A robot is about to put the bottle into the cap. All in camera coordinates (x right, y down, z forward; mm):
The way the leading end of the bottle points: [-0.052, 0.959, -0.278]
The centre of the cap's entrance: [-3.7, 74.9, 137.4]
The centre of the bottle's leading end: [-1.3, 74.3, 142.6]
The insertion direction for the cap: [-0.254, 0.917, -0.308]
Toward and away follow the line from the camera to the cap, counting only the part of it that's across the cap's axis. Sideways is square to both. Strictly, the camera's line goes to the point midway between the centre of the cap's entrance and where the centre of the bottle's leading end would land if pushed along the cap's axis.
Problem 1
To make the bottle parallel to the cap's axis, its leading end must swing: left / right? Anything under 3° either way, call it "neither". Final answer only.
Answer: Left
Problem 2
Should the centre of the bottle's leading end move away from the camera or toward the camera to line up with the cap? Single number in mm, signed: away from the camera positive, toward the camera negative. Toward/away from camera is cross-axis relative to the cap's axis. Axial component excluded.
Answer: -5
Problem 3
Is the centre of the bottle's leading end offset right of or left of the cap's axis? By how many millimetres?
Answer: Right, 2 mm
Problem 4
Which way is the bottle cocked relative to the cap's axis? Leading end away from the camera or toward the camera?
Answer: Away
